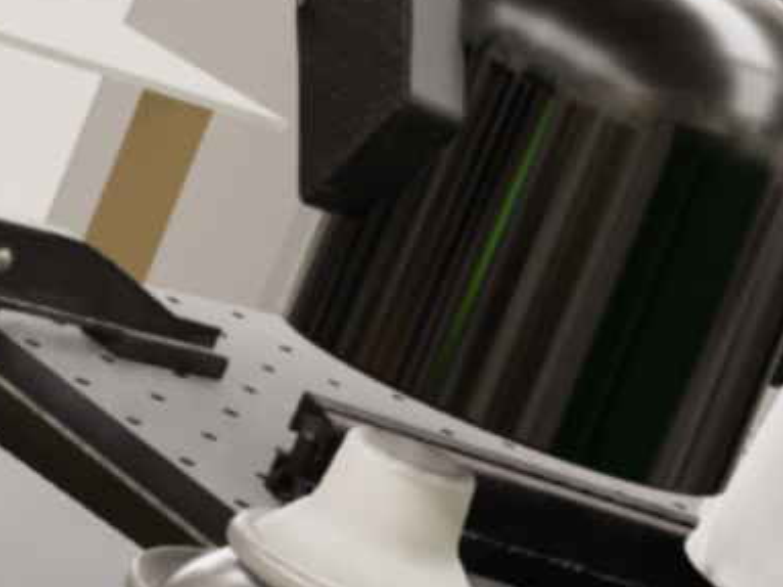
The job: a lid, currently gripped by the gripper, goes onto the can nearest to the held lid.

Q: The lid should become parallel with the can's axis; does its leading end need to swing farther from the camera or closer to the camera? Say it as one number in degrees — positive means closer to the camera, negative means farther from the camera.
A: -2
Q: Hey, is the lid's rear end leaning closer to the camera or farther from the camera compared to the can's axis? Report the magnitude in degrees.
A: farther, 2 degrees
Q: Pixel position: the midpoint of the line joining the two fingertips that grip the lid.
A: [593, 285]
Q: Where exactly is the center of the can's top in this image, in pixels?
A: [414, 452]
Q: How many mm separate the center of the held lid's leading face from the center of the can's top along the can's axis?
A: 10.9 mm
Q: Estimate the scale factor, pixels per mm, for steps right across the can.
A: 8.9
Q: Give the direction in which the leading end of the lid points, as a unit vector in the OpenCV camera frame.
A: [-0.38, 0.91, 0.15]
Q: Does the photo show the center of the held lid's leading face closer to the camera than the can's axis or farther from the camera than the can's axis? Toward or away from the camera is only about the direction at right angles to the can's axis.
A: closer
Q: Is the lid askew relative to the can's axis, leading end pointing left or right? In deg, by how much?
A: right, 1 degree
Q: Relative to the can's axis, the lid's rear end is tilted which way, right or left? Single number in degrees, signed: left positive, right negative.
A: +1
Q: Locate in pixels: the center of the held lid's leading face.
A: [502, 399]
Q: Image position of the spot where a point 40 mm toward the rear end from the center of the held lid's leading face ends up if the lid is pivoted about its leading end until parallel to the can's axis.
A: [643, 66]
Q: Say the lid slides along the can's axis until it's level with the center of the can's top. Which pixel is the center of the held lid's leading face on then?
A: [465, 488]
